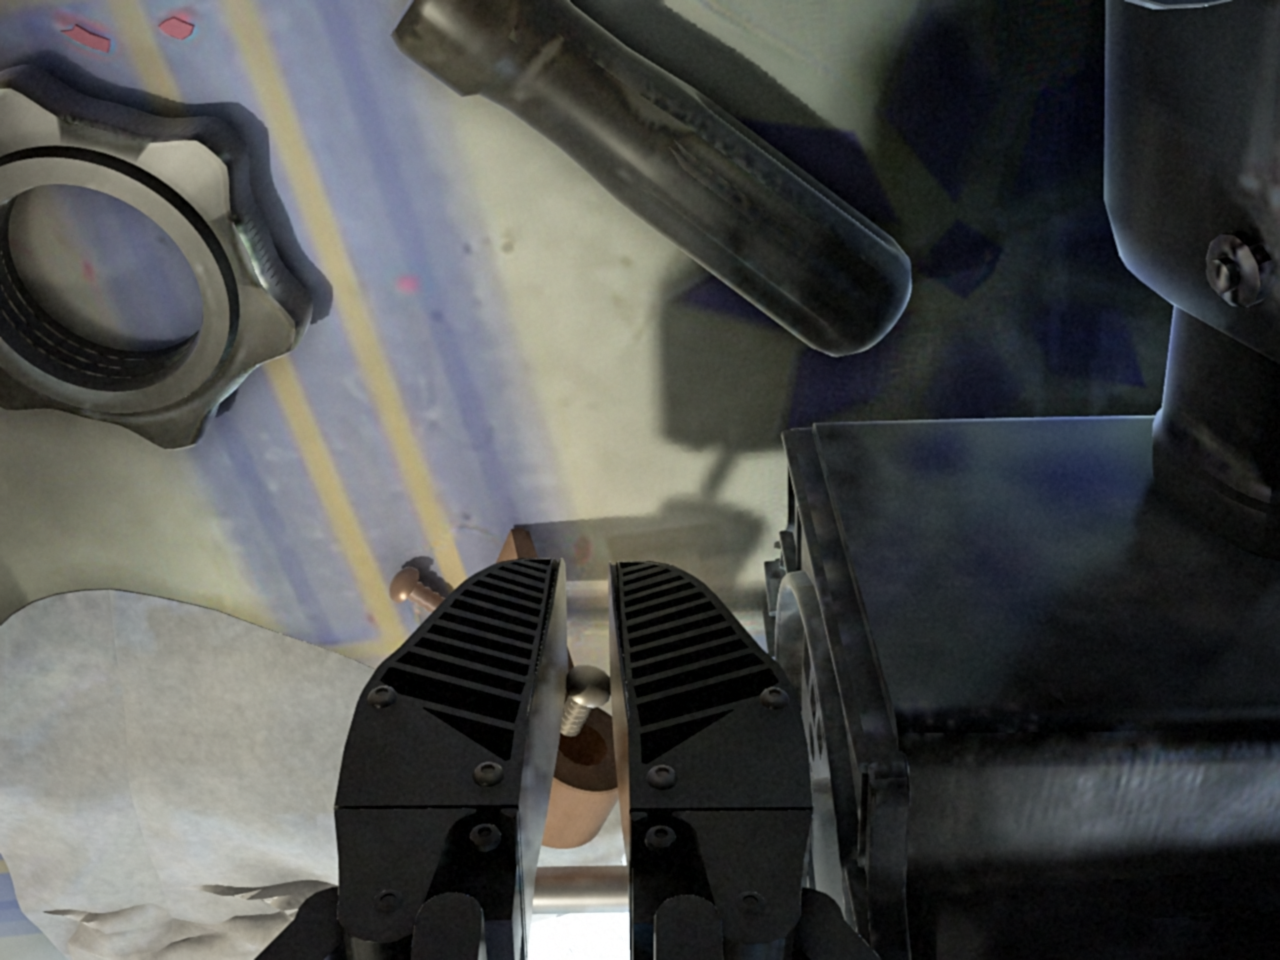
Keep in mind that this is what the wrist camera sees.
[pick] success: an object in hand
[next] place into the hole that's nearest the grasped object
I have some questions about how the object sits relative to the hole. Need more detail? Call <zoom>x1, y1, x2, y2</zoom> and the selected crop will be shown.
<zoom>460, 640, 620, 800</zoom>
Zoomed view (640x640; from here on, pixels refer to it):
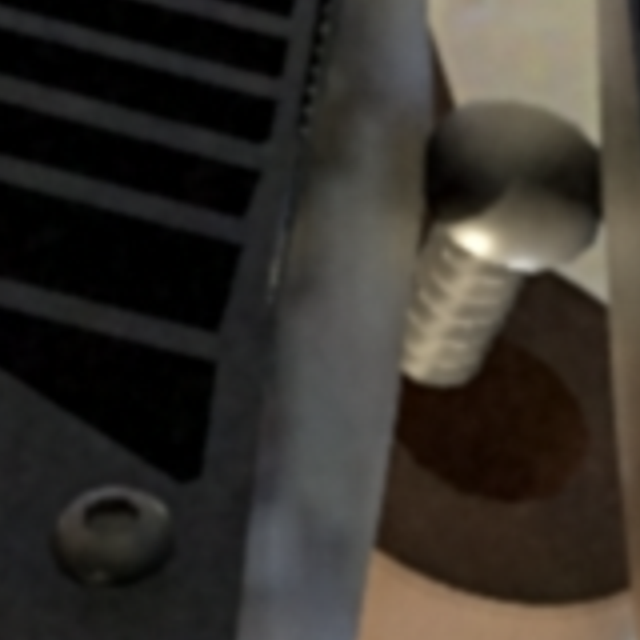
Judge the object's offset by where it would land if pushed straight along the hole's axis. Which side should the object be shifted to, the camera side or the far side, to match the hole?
The far side, 2 mm.
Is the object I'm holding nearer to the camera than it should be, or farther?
It's nearer than it should be.
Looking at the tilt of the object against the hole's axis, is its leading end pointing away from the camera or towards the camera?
away
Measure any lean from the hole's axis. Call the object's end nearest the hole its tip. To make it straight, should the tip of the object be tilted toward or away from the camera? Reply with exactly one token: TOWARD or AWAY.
TOWARD
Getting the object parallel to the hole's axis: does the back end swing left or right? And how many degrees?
1° right
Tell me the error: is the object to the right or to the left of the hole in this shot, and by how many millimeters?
To the left, 3 millimeters
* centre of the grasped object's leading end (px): [418, 369]
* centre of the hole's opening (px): [484, 414]
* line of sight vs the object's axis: 42°
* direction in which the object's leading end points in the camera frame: [-0.35, 0.72, 0.60]
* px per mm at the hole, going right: 22.8
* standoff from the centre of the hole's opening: 2 mm
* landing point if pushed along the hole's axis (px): [401, 401]
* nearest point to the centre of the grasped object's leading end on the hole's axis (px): [502, 382]
